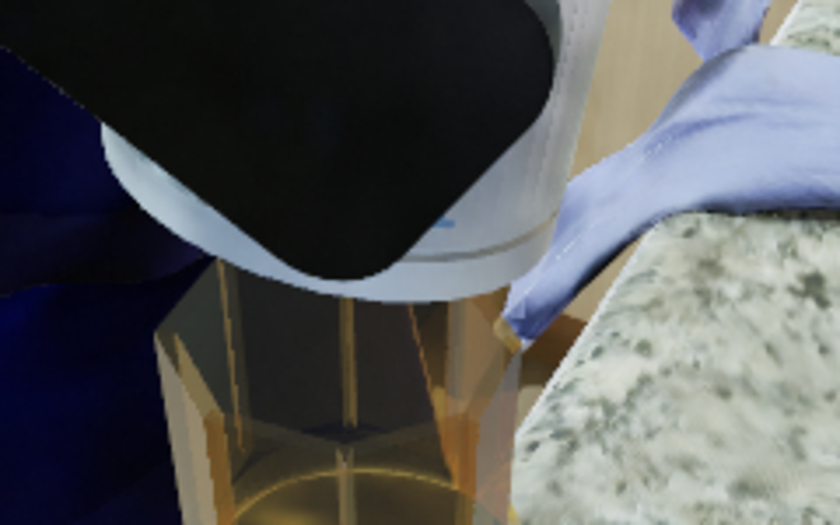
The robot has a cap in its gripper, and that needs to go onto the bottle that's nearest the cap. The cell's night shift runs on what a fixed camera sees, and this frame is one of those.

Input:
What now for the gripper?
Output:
Tilt the cap's top 9° left and 4° towards the camera, pivoting on its bottom. Shift the cap 2.3 mm towards the camera. Then slide it straight on.
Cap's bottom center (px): x=341, y=172
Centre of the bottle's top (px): x=344, y=336
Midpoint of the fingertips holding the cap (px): x=516, y=62
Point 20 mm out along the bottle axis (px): x=336, y=107
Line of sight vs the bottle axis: 50°
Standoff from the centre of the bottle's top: 13.4 mm
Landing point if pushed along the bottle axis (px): x=346, y=318
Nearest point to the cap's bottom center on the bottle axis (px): x=339, y=190
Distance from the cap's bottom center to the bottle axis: 2.3 mm
